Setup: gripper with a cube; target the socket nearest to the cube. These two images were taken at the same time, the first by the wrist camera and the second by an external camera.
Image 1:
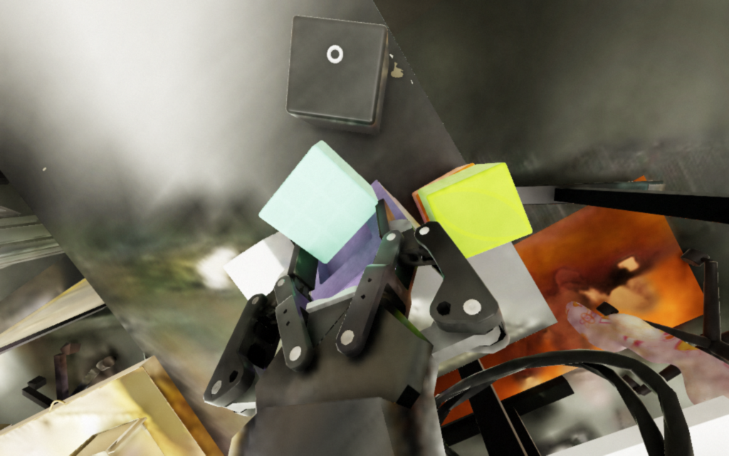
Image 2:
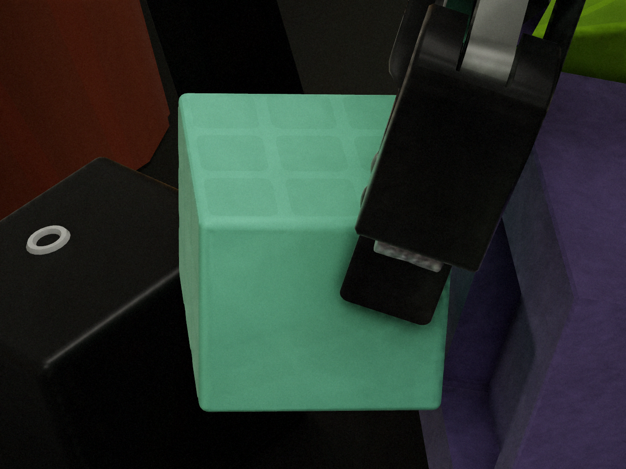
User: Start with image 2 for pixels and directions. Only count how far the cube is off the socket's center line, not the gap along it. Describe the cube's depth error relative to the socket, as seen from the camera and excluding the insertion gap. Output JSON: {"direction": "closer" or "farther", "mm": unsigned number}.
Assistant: {"direction": "farther", "mm": 12}
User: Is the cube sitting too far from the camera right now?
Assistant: Yes
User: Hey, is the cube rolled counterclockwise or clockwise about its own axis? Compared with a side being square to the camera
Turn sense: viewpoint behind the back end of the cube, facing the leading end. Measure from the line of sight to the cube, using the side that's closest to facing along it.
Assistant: Clockwise
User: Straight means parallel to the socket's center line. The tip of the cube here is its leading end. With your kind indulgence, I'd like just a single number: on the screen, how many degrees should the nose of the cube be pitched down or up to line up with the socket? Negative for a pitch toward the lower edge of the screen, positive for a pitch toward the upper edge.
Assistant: -12°
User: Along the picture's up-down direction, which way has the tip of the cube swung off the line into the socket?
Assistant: Upward
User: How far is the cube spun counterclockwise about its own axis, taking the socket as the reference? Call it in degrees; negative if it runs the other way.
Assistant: 0
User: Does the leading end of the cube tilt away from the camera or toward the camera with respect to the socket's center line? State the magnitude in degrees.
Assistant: Toward, 4°
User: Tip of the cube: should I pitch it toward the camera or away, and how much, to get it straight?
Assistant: Away, 4°
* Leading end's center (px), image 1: [351, 223]
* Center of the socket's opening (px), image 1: [340, 243]
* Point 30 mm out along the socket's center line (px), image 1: [315, 224]
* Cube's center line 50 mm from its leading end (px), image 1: [300, 182]
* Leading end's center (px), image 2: [427, 249]
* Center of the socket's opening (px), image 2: [483, 369]
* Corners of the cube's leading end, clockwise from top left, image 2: [413, 91], [457, 223], [443, 413], [402, 272]
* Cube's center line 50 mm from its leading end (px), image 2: [223, 260]
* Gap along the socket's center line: 15 mm
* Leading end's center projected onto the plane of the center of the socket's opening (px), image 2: [487, 259]
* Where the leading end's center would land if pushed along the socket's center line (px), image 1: [364, 233]
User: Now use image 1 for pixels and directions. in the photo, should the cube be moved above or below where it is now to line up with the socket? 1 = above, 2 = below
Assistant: 2
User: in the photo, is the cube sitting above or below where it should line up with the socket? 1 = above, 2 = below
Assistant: 1
